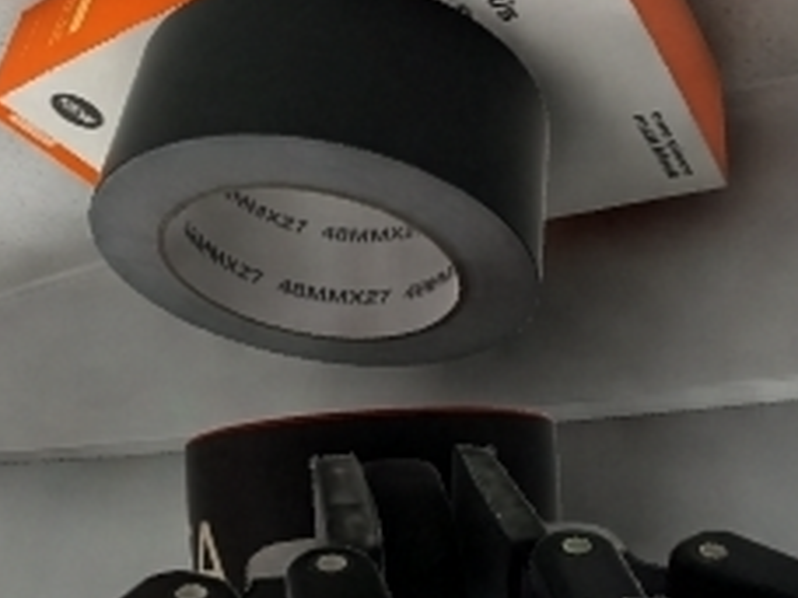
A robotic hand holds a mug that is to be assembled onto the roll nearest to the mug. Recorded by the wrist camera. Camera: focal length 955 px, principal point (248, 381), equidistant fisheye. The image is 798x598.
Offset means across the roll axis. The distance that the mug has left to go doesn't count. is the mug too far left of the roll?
no

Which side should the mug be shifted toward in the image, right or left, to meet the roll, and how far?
Left, 22 mm

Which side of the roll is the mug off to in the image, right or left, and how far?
Right, 22 mm

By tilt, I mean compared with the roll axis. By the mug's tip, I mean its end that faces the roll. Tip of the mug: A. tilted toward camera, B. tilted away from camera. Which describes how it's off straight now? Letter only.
A

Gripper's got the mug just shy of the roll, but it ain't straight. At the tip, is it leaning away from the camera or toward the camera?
Toward

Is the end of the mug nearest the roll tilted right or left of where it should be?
left

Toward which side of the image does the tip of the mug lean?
Left

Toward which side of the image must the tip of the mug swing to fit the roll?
Right
